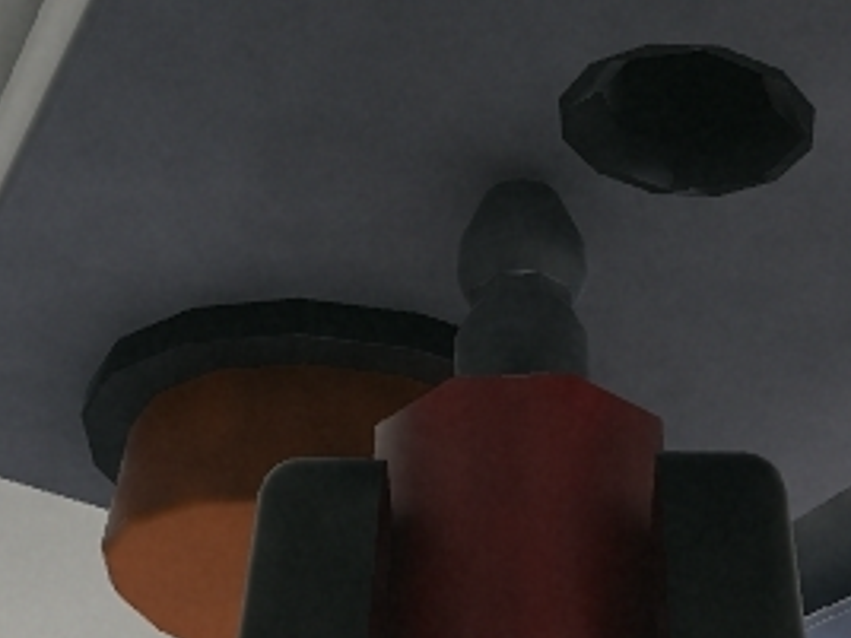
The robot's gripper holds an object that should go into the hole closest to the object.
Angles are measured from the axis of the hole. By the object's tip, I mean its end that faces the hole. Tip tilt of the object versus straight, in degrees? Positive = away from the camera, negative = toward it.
+4°
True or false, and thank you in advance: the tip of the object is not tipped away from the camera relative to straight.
False
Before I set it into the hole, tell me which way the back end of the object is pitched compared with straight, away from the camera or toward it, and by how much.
Toward the camera by 4°
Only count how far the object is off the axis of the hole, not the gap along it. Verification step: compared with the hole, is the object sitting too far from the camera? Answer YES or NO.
YES
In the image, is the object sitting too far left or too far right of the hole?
Left
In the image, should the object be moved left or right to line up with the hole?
Right
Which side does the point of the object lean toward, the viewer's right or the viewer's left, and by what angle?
The viewer's left, 6°
